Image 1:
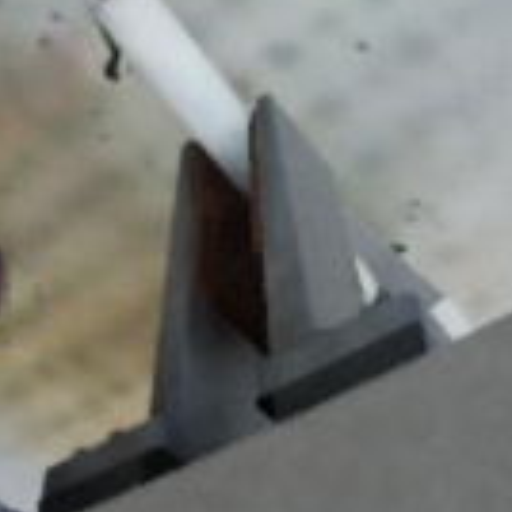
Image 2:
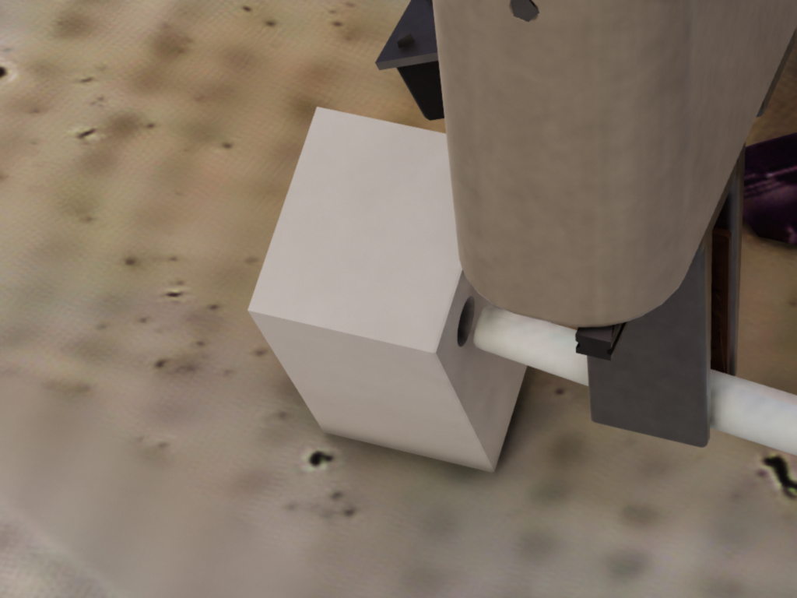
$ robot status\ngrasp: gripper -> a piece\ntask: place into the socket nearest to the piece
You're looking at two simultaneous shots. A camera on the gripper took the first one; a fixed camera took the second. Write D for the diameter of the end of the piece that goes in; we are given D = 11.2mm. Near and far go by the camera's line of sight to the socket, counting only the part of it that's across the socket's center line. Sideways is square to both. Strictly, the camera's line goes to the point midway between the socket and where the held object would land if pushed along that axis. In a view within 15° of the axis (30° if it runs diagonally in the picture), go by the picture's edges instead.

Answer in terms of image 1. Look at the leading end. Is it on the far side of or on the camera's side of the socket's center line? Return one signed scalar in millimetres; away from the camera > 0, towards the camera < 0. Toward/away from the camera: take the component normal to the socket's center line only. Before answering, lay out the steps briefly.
Image 1: leading end at (362,299), socket at (371,307)
Image 2: leading end at (478,325), socket at (466,321)
Let g be the gap along the axis, d the offset away from image 1's camera, and s the offset to the right in image 1
s ≈ -0.3 mm
In image 1 it looks 3.0 mm out along the axis: 0.77 g + 0.64 d = 3.0
In image 2 it looks 3.0 mm out along the axis: 0.97 g + 0.24 d - 0.09 s = 3.0
Solving: g = 2.7 mm, d = 1.4 mm
=> +1.4
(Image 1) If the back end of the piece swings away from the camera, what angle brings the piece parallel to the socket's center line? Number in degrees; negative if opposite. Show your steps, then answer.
If it were straight, the piece would be seen about 51° from end-on
It's seen about 57° from end-on
Its back end leans 57 - 51 = 6° away from the camera, so its leading end points towards the camera
=> -6
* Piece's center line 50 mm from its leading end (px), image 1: (242,151)
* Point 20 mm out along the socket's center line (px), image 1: (327,258)
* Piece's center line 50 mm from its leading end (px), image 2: (689,390)
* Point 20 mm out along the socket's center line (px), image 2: (550,340)
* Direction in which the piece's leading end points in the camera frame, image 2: [-0.94, -0.29, 0.19]
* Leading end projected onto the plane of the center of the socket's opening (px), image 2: (467,322)
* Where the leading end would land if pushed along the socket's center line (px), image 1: (368,305)
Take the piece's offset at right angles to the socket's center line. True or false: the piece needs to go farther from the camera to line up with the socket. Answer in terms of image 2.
False
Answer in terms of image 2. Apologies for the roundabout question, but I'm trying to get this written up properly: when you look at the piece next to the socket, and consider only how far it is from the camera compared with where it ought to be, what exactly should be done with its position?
Move it closer to the camera
